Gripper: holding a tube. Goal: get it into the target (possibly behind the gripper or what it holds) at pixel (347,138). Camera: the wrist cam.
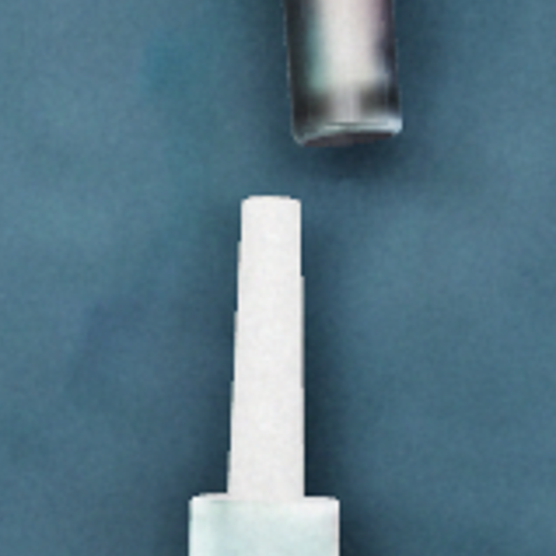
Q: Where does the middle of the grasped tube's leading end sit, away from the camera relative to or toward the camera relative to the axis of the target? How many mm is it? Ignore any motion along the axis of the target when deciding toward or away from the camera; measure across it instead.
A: Hard to tell from this view: probably between 5.0 mm toward and 6.0 mm away. A closer look or another angle would help.
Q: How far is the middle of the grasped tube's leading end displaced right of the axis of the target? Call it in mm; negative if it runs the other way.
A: -8.3
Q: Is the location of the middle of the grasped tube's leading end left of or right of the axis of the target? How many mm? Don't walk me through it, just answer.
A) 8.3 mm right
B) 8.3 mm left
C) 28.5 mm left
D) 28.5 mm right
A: B
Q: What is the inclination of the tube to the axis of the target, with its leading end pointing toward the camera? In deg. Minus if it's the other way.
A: -4
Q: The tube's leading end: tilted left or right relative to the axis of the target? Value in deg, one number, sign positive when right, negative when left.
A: 6
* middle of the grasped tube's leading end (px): (271, 201)
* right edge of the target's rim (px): (394, 134)
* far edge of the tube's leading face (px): (272, 206)
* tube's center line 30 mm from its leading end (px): (265, 491)
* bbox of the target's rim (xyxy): [302, 131, 394, 146]
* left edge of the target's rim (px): (301, 143)
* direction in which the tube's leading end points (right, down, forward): [0.02, -0.99, -0.14]
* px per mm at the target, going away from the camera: 1.3
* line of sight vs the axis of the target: 83°
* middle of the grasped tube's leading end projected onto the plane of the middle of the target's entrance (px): (267, 149)
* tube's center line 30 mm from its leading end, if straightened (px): (295, 488)
